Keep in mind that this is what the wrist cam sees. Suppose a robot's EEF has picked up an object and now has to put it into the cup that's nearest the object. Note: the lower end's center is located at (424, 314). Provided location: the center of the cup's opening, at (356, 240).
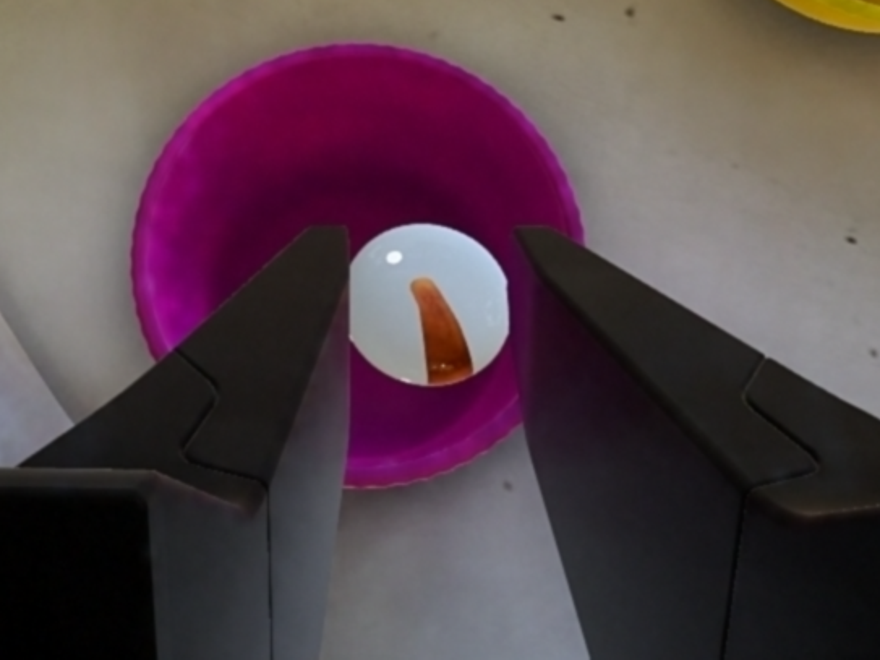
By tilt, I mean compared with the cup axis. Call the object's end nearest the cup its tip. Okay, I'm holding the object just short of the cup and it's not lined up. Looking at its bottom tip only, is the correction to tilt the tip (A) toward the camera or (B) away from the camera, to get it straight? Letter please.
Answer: B
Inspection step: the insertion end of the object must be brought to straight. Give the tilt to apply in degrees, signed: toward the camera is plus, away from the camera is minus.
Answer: -12°
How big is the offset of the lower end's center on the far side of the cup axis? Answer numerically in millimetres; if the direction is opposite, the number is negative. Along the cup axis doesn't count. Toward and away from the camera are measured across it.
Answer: -13.0
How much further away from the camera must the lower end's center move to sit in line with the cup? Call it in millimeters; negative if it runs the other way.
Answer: 13.0
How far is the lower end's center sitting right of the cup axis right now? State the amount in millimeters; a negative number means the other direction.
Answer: 8.8
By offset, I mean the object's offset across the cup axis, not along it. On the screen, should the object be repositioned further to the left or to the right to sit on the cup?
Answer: It should be repositioned further to the left.
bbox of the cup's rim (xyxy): [148, 53, 569, 466]
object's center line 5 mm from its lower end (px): (427, 292)
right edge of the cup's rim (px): (571, 264)
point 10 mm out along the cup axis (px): (356, 213)
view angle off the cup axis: 18°
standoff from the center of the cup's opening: 17.2 mm
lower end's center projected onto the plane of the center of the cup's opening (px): (416, 350)
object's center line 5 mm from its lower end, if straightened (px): (427, 302)
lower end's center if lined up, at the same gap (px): (356, 192)
